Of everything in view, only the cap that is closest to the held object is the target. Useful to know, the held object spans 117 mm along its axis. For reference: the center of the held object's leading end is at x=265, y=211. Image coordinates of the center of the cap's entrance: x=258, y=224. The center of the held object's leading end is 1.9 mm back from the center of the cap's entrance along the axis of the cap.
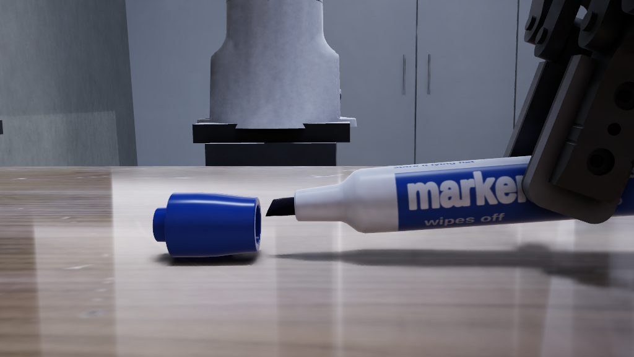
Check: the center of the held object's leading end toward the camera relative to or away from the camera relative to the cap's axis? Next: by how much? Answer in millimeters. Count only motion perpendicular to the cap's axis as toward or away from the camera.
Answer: away, 1.1 mm
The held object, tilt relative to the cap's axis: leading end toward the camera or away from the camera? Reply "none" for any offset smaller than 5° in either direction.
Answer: none
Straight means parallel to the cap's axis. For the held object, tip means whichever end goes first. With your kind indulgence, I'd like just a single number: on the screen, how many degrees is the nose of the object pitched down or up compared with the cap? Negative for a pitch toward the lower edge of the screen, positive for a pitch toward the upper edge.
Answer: -4°
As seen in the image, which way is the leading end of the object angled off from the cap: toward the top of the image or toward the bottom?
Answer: bottom
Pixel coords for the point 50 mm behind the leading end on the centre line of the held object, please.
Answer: x=445, y=198
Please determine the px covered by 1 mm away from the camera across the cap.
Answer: 0.5
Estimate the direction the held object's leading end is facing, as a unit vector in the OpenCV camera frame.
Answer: [-1.00, 0.07, 0.07]
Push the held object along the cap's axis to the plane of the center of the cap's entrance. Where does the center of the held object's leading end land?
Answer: x=258, y=211
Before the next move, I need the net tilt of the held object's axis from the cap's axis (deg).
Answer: 5°
